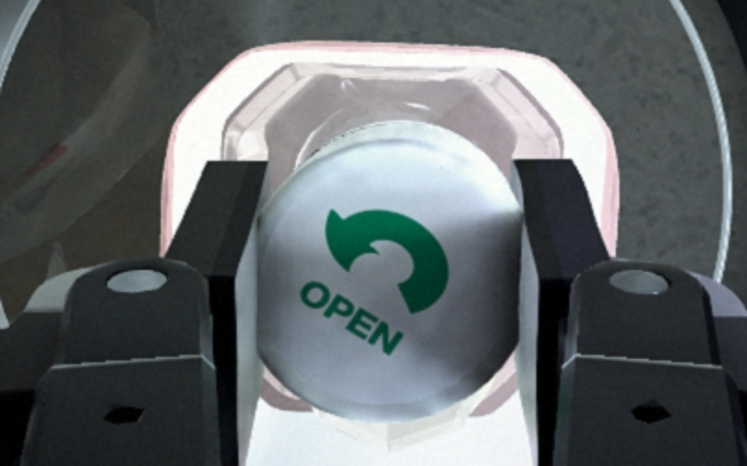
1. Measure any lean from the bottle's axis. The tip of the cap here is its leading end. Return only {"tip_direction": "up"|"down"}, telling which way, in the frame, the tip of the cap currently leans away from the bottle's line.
{"tip_direction": "up"}
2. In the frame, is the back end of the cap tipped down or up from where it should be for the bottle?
down
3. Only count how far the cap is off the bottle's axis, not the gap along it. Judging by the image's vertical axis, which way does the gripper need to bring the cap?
Down
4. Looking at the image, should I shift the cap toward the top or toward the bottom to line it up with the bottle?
Shift it toward the bottom of the image.
